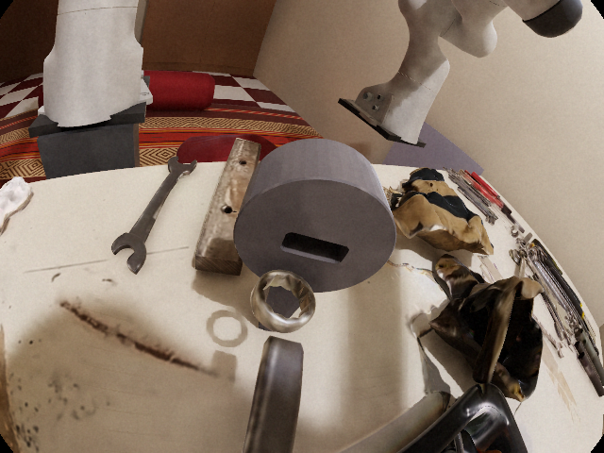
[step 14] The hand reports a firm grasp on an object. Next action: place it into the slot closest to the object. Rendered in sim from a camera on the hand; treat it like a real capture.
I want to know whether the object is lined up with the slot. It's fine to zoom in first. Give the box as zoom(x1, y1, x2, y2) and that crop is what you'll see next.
zoom(160, 93, 520, 453)
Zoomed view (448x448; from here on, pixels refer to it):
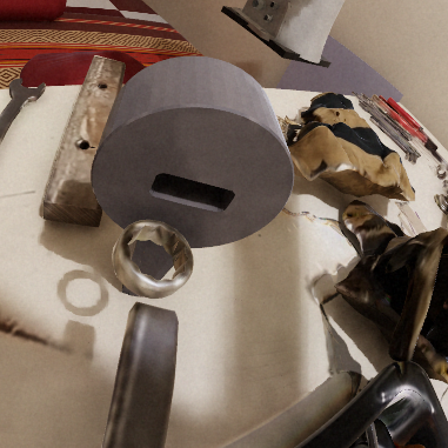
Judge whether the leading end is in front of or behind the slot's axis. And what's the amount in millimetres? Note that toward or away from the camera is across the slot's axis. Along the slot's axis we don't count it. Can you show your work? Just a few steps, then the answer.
Leading end at x=158, y=227, slot at x=192, y=194
Gap along the axis ≈ 5.3 mm
Pushed straight in, it lands at x=160, y=213
Its miss has a component of 20.6 px away from the viewer
Scale that way ≈ 2.19 px/mm
Offset = 20.6 / 2.19 = 9.4 mm
Answer: behind, 9.4 mm
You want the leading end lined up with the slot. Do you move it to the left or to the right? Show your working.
Leading end at x=158, y=227, slot at x=192, y=194
Gap along the axis ≈ 5.3 mm
Pushed straight in, it lands at x=160, y=213
Its miss has a component of 31.8 px to the left
Scale that way ≈ 3.39 px/mm
Offset = 31.8 / 3.39 = 9.4 mm
Answer: right
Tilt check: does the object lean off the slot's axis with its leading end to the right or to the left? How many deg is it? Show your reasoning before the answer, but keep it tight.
Leading end at x=158, y=227
50 mm back along its center line: x=126, y=400
If it were straight, that would be at x=145, y=403
The difference has a component of 19.2 px to the left
At about 4.53 px/mm, that's 19.2 / 4.53 = 4.2 mm
Its tail end leans asin(4.2 / 50) = 5° that way, so its leading end points to the right
Answer: right, 5°
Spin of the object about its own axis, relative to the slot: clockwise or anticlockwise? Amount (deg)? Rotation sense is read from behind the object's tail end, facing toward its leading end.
clockwise, 5°
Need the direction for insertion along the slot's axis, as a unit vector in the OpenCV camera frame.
[0.03, -0.68, 0.73]
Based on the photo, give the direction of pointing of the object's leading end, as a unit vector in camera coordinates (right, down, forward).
[0.12, -0.67, 0.73]
